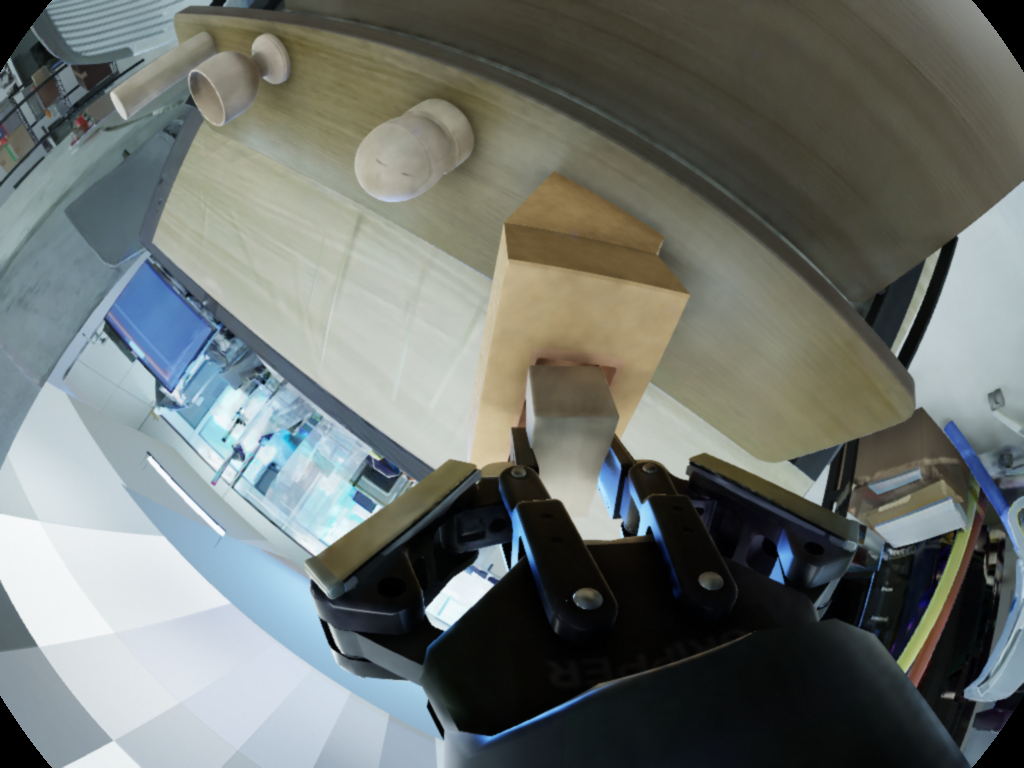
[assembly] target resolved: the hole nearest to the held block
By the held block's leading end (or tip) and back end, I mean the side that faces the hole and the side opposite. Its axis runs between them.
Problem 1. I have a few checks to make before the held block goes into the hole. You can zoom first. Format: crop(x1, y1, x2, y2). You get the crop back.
crop(480, 280, 700, 500)
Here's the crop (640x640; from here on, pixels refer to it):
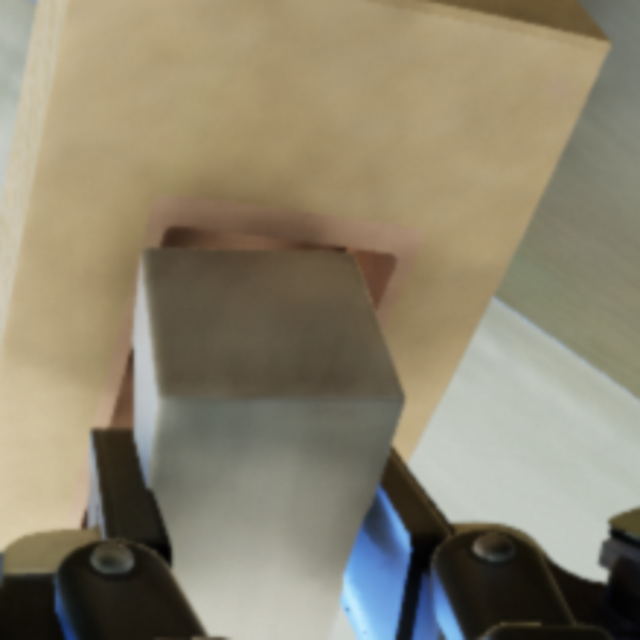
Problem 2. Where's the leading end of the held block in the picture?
(221, 415)
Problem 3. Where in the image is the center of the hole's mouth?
(225, 408)
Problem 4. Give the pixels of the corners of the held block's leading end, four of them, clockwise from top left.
(139, 244), (356, 249), (284, 547), (109, 549)
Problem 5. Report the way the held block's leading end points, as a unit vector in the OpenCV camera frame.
[-0.05, -0.62, 0.78]
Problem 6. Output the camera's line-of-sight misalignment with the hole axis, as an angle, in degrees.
46.4°
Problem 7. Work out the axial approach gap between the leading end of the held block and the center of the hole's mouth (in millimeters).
6 mm
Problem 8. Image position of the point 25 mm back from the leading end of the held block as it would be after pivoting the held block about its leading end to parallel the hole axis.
(245, 549)
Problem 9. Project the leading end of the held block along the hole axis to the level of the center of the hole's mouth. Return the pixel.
(216, 386)
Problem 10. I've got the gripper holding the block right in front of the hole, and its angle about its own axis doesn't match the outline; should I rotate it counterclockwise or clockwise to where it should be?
Rotate it 7.5° clockwise.
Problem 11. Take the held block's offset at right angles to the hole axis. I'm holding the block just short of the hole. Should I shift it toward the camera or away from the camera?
I should shift it away from the camera.
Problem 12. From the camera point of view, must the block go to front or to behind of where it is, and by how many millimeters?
To behind, 5 mm
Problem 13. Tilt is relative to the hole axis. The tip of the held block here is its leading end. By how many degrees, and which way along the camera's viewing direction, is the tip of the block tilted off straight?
2.1° away from the camera
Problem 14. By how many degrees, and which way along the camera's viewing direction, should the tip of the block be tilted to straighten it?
2.1° toward the camera
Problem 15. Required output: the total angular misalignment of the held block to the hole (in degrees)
2.1°
